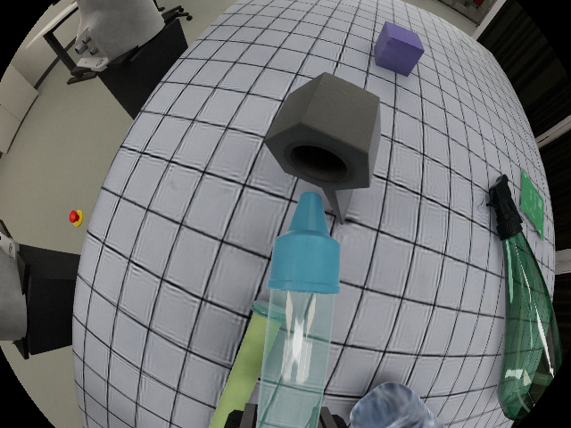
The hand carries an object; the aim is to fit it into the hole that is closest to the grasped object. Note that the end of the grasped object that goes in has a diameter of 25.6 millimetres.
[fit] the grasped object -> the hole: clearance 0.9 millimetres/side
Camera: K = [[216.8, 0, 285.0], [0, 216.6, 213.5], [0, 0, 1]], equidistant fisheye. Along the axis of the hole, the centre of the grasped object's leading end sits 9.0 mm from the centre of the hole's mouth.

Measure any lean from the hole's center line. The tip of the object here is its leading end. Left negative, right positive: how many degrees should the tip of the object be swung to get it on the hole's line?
15°

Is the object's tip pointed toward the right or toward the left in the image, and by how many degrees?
Toward the left, 15°

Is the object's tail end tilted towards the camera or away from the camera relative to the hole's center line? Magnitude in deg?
Towards, 7 degrees

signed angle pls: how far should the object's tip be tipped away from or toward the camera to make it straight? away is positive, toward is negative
-7°

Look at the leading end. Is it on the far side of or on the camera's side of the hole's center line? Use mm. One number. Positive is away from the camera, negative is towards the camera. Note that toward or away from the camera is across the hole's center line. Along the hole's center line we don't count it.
18

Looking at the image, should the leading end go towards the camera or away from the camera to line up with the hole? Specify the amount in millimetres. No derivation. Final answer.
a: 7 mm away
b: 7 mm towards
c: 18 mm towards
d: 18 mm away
c

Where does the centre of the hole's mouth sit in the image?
(318, 164)

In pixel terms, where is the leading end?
(310, 195)

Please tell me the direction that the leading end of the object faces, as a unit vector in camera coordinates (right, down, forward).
[0.11, -0.93, 0.36]

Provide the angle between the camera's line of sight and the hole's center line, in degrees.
61 degrees

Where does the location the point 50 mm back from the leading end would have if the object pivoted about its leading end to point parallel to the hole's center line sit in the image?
(274, 289)

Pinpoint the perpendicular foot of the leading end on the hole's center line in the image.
(311, 181)

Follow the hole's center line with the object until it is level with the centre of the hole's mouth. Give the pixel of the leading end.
(316, 180)

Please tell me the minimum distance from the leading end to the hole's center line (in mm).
18 mm
